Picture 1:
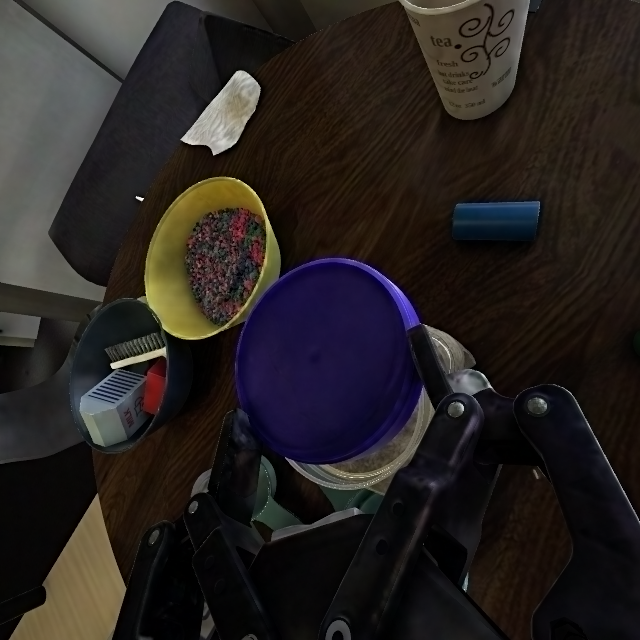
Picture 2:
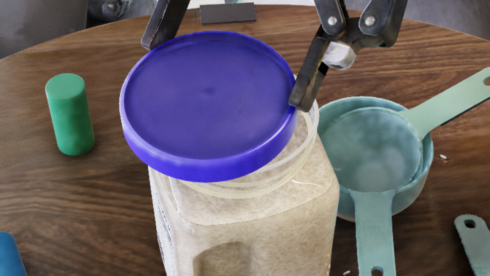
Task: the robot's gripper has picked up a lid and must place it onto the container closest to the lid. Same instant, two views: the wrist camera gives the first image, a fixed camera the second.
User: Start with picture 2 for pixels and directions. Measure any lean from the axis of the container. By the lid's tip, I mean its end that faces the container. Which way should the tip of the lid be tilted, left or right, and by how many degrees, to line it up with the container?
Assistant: Left, 3 degrees
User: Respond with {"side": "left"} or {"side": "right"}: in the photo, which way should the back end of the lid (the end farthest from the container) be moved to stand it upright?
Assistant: {"side": "right"}
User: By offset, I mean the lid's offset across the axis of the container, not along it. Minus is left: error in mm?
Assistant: -15.8 mm
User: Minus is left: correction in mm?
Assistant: 15.8 mm
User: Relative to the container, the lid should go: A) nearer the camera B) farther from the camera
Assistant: B
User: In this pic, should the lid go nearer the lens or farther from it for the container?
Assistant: Farther
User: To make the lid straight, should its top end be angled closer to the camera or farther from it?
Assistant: It should be angled farther from the camera.
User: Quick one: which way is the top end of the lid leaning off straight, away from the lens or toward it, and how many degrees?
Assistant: Toward the lens, 5°
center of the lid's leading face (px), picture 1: (329, 358)
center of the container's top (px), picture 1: (335, 396)
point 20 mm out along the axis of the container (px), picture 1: (316, 397)
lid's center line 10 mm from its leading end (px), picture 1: (319, 355)
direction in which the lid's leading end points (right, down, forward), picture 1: [0.49, 0.24, 0.84]
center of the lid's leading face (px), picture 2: (210, 111)
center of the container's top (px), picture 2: (239, 111)
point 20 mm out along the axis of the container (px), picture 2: (238, 85)
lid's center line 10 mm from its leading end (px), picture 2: (208, 99)
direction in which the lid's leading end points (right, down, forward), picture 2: [0.06, 0.62, 0.79]
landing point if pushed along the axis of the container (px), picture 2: (210, 124)
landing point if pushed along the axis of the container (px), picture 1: (337, 359)
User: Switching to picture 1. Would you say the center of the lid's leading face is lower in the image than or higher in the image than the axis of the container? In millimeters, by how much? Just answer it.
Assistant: 18.2 mm higher
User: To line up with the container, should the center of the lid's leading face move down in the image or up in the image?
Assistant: down
